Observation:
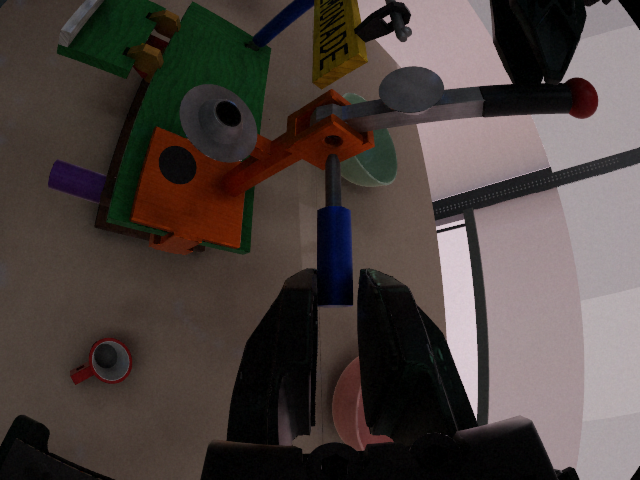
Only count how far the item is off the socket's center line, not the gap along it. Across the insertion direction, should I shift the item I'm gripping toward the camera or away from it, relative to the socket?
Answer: I should shift it toward the camera.
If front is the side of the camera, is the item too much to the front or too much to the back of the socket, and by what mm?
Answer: Too much to the back, 4.7 mm.
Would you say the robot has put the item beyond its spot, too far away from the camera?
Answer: Yes
